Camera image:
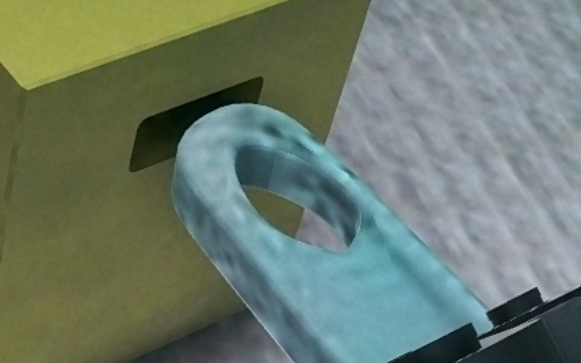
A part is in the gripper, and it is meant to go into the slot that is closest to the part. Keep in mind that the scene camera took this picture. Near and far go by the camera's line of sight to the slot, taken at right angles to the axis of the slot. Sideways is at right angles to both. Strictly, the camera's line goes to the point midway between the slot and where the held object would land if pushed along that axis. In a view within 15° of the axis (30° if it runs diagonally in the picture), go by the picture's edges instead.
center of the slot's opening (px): (196, 124)
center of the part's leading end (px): (208, 131)
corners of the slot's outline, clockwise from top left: (139, 120), (265, 73), (250, 127), (127, 175)
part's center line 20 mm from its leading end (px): (302, 235)
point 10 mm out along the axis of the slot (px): (241, 173)
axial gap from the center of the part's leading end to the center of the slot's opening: 6.3 mm
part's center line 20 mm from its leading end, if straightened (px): (303, 236)
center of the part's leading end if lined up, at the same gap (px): (224, 154)
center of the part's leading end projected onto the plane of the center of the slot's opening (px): (179, 100)
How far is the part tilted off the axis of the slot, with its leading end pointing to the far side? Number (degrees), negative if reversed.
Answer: 1
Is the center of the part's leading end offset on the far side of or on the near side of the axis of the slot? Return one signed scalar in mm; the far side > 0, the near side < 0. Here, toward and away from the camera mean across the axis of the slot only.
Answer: -7.3
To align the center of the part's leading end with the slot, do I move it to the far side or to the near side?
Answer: far side
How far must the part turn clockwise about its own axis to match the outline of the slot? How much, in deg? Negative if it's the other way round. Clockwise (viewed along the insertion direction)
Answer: 3
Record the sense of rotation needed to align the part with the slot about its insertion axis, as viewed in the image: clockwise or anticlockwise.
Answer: clockwise
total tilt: 1°
